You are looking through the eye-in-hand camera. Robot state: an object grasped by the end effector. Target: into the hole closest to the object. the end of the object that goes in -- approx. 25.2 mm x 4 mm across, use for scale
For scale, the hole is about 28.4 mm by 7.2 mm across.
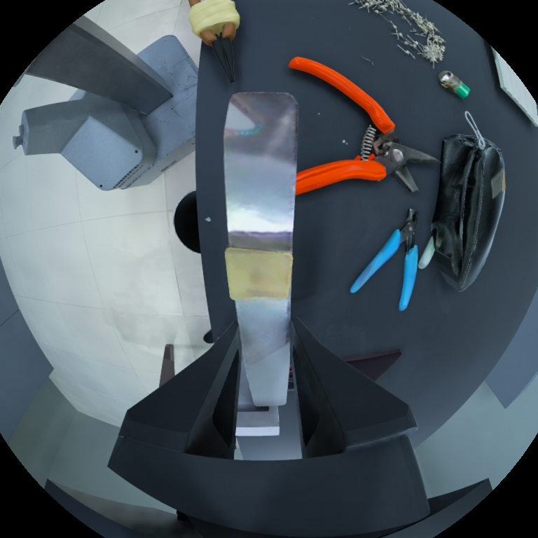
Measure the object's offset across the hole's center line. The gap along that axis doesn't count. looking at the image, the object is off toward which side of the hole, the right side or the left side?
the right side

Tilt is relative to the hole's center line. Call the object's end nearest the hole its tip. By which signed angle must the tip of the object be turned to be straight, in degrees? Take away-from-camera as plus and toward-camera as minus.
-3°

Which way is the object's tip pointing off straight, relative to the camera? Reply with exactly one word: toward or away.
away
